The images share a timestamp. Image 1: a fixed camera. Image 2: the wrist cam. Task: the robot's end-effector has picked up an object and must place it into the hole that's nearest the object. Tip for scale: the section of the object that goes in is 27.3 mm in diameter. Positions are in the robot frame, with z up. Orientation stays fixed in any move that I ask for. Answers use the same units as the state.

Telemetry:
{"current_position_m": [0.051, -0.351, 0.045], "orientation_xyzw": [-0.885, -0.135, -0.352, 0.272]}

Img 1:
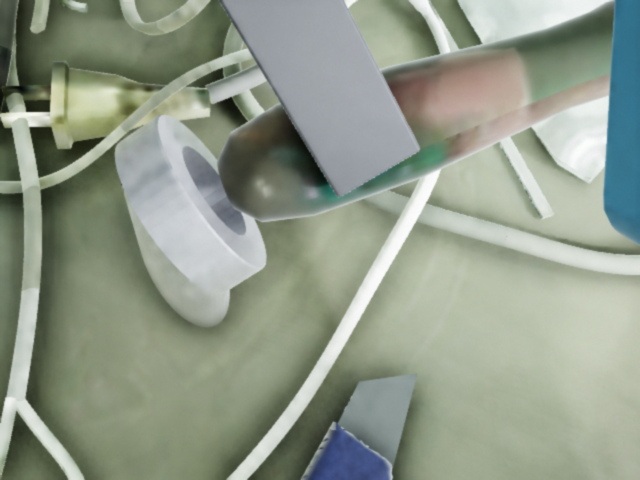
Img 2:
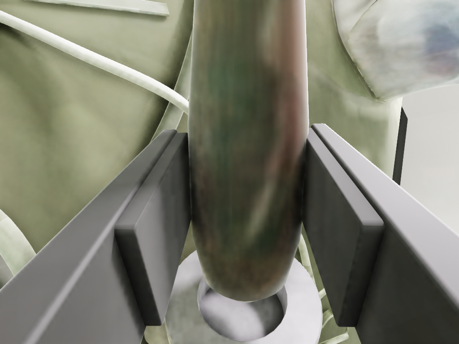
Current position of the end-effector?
[0.051, -0.351, 0.045]
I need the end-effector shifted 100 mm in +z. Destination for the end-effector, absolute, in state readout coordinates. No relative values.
[0.051, -0.351, 0.145]
